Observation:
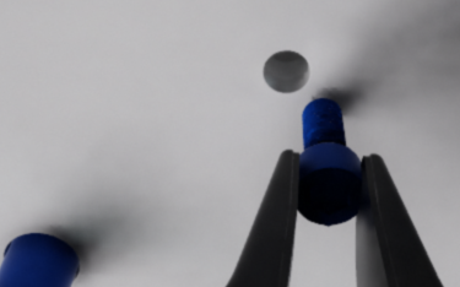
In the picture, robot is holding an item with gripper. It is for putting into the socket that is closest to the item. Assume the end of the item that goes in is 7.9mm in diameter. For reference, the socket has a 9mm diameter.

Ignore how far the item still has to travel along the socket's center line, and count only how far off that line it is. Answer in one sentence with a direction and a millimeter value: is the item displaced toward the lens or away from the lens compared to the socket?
It is displaced 8.9 mm away from the lens.
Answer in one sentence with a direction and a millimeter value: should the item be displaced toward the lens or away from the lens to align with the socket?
It should be displaced 8.9 mm toward the lens.
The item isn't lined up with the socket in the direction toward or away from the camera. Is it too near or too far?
Too far
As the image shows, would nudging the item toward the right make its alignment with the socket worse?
Yes
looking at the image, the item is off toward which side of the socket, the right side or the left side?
the right side
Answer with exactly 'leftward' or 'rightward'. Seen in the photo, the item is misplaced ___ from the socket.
rightward
